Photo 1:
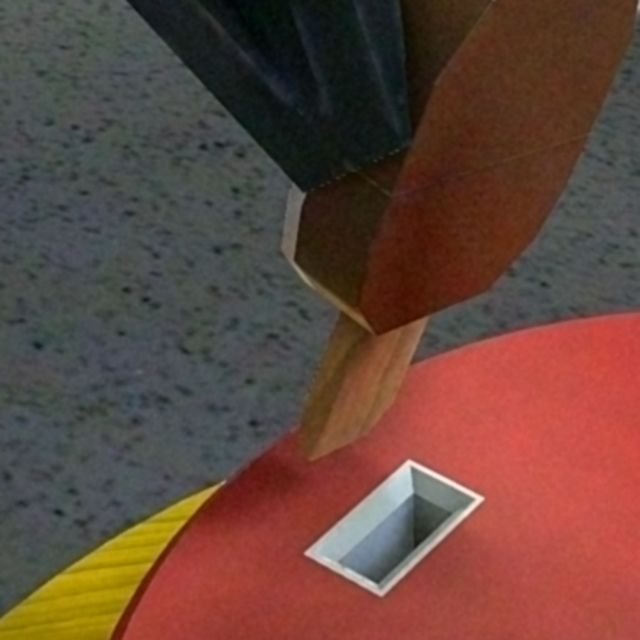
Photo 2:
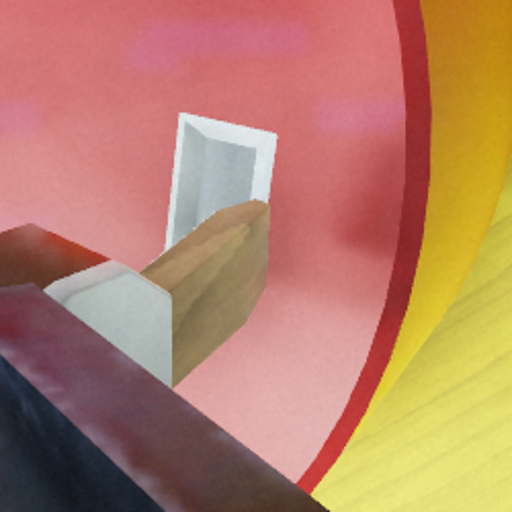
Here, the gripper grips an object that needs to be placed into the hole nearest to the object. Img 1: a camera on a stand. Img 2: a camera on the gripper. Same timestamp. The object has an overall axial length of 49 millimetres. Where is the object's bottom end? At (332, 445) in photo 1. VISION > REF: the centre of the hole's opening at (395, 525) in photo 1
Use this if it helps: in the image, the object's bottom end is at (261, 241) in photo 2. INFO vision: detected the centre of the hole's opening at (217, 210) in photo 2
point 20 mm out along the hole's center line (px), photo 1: (393, 335)
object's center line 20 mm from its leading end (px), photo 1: (413, 245)
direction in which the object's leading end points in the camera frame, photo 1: [-0.36, 0.81, 0.47]
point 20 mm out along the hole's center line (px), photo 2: (102, 290)
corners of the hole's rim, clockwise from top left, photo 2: (191, 128), (262, 144), (242, 289), (175, 271)
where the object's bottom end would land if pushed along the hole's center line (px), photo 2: (290, 219)
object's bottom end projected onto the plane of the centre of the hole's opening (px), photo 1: (334, 500)
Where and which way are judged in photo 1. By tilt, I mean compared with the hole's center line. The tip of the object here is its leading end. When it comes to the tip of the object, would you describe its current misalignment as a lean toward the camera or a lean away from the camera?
Toward
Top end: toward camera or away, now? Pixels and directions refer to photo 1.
away
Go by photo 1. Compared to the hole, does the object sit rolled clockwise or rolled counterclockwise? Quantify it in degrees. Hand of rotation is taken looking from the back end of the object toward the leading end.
3° clockwise
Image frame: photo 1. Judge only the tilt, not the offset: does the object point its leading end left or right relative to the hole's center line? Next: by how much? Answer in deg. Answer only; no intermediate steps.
20° left
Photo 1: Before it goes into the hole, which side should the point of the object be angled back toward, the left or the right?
It should be angled back toward the right.
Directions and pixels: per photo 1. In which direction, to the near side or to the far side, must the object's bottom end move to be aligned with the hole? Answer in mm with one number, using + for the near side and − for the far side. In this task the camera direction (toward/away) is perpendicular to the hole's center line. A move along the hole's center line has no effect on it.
+3.2
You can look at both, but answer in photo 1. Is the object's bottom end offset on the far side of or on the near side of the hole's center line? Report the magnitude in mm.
3.2 mm to the far side
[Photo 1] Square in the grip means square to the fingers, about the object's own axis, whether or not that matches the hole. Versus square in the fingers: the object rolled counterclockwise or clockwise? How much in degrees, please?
2° clockwise
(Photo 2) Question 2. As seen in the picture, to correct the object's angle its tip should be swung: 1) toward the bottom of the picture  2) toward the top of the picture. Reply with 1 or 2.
1
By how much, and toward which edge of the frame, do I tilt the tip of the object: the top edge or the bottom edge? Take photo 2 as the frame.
14° toward the bottom edge
